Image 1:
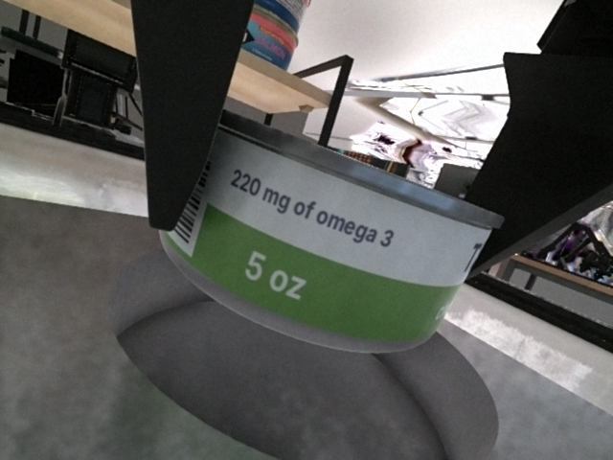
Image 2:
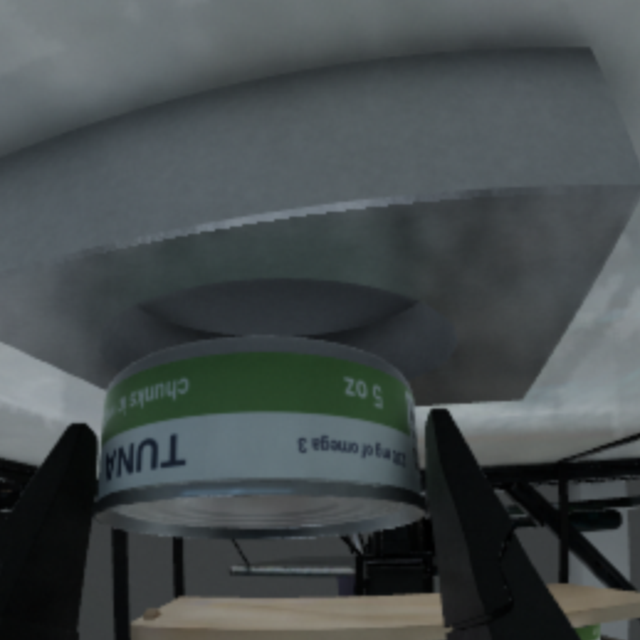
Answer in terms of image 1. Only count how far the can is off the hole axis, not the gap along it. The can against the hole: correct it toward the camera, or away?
toward the camera
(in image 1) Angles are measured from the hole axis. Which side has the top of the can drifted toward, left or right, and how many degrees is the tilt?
Right, 2°
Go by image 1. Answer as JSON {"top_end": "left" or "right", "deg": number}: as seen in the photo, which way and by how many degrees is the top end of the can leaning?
{"top_end": "right", "deg": 2}
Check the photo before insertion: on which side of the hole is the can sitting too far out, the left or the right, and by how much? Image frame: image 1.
The left, 6.2 mm
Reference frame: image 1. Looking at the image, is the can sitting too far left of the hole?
Yes
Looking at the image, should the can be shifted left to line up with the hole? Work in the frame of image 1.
No
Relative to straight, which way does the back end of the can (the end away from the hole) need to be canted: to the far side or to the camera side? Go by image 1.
Far side
